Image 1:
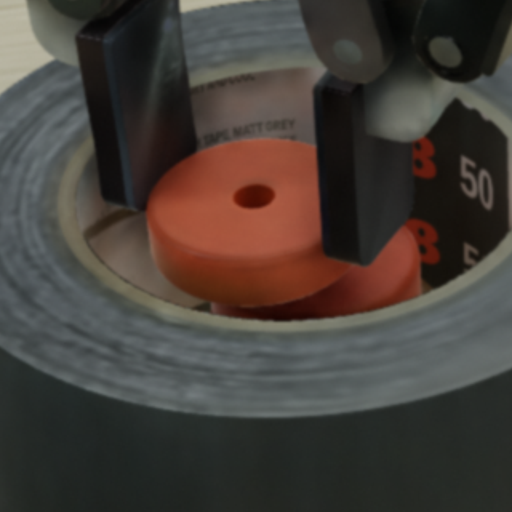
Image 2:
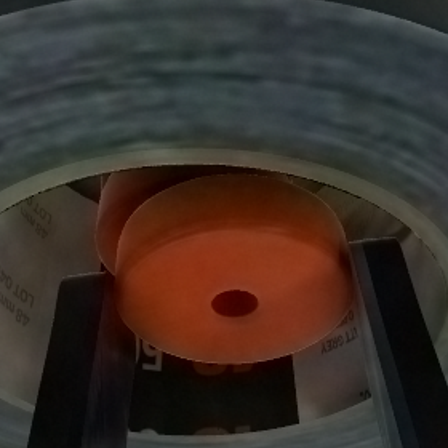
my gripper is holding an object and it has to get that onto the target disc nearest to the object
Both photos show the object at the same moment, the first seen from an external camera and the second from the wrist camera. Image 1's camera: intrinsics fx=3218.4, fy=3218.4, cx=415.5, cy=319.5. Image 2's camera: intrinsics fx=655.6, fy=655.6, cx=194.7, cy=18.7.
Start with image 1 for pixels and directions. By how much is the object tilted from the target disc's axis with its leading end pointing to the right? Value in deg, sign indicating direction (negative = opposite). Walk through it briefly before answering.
Leading end at (259, 245)
10 mm back along its center line: (254, 197)
If it were straight, that would be at (255, 197)
The difference has a component of 1.7 px to the left
At about 5.87 px/mm, that's 1.7 / 5.87 = 0.3 mm
Its back end leans asin(0.3 / 10) = 2° that way, so its leading end points to the right
Answer: 2
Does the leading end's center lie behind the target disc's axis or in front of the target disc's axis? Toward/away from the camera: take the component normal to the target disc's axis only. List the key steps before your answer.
Image 1: leading end at (259, 245), target disc at (313, 254)
Image 2: leading end at (231, 246), target disc at (198, 250)
Let g be the gap along the axis, d the offset away from image 1's camera, and s the offset to the right in image 1
s ≈ -9.3 mm
In image 1 it looks 2.2 mm out along the axis: 0.82 g + 0.58 d + 0.01 s = 2.2
In image 2 it looks 5.4 mm across the axis (right is positive): 0.64 d - 0.76 s = 5.4
Solving: g = 4.6 mm, d = -2.6 mm
Answer: In front
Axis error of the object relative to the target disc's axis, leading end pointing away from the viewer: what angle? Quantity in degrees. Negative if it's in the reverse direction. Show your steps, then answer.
If it were straight, the object would be seen about 55° from end-on
It's seen about 54° from end-on
Its back end leans 55 - 54 = 1° toward the viewer, so its leading end points away from the viewer
Answer: 1
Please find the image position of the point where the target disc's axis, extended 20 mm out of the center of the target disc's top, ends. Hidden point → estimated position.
(307, 158)
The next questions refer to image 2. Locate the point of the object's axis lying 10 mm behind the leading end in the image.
(234, 302)
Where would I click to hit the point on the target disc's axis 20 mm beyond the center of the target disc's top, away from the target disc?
(199, 364)
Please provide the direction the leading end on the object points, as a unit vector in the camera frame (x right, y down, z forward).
[-0.01, -0.57, 0.82]
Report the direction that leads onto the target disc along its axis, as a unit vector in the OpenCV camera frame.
[0.00, -0.59, 0.80]
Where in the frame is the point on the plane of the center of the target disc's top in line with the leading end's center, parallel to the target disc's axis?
(229, 222)
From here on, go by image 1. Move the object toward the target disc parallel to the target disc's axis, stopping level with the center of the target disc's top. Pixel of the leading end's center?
(260, 267)
